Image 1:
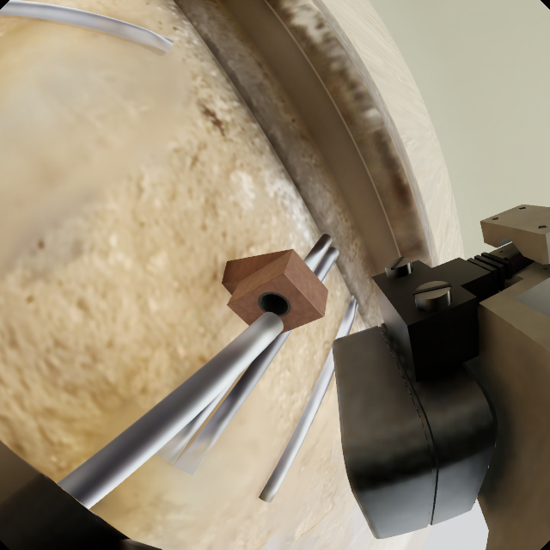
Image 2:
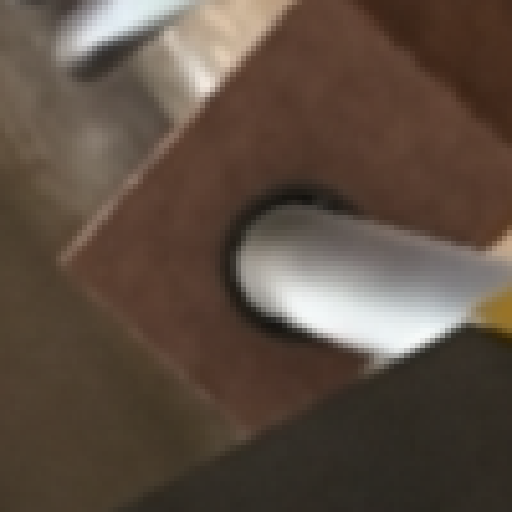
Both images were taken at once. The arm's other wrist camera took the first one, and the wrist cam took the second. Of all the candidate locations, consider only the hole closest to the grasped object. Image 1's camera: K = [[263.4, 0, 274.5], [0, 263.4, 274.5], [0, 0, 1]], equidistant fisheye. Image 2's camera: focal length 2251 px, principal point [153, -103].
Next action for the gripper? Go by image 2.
Swing the grasped object's back end 19° left and 6° toward the top of the picture, pivoting on its leading end. Shift the grasped object 2.1 mm right. Then push it straight in.
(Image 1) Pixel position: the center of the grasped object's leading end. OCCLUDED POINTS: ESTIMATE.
[272, 322]
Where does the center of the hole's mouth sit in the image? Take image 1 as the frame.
[274, 304]
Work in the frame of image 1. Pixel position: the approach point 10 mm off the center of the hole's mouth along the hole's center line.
[268, 319]
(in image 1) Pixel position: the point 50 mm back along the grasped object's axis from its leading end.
[192, 396]
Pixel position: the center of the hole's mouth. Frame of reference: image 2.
[300, 262]
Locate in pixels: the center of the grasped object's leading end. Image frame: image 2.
[290, 261]
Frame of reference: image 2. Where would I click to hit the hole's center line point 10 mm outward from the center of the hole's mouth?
[311, 265]
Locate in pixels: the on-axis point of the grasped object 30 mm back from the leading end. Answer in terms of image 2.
[439, 310]
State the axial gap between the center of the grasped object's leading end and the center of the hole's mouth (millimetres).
10.6 mm
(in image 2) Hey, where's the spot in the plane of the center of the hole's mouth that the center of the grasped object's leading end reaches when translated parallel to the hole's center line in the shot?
[280, 258]
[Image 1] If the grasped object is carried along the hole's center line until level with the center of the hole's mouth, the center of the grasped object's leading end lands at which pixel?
[278, 306]
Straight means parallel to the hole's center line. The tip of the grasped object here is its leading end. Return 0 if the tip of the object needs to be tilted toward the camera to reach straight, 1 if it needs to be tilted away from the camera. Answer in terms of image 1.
0
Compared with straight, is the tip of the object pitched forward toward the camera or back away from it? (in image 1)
The tip is pitched back away from the camera.
